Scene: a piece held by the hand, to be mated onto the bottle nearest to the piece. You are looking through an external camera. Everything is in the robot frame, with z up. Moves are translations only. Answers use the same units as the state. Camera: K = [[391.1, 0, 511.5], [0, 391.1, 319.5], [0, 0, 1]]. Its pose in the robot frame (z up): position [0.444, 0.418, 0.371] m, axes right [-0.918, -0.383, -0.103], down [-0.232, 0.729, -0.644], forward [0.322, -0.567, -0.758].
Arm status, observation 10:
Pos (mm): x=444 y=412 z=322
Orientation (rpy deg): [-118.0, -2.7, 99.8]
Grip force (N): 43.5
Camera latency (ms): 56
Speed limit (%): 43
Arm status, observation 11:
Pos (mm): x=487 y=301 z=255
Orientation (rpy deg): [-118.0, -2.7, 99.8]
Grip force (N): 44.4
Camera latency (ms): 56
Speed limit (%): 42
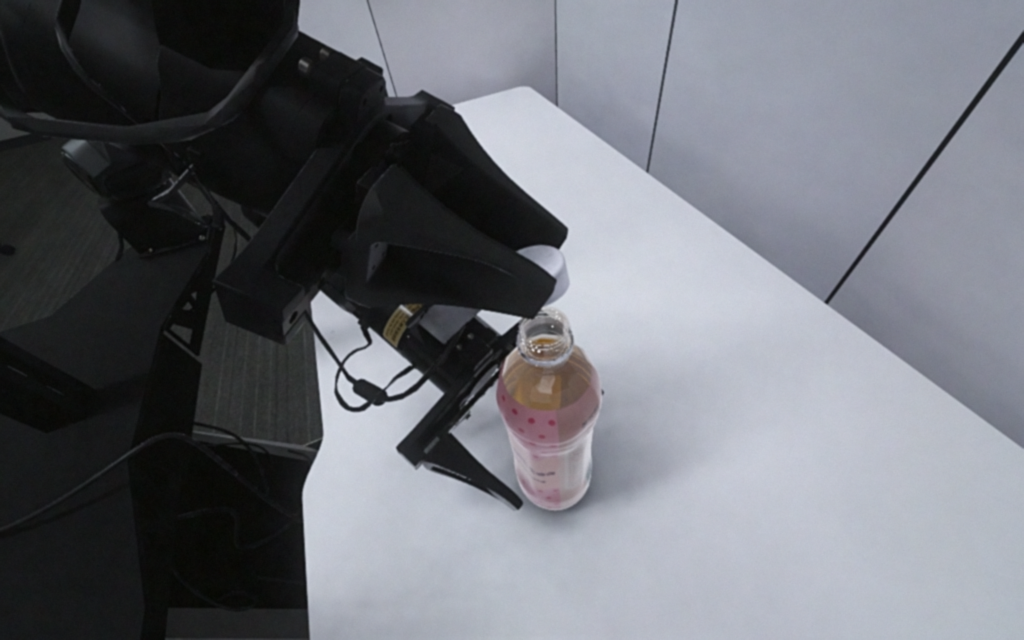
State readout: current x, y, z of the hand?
x=487 y=301 z=255
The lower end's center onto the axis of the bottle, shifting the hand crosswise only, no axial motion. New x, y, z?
x=484 y=302 z=255
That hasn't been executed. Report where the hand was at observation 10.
x=444 y=412 z=322
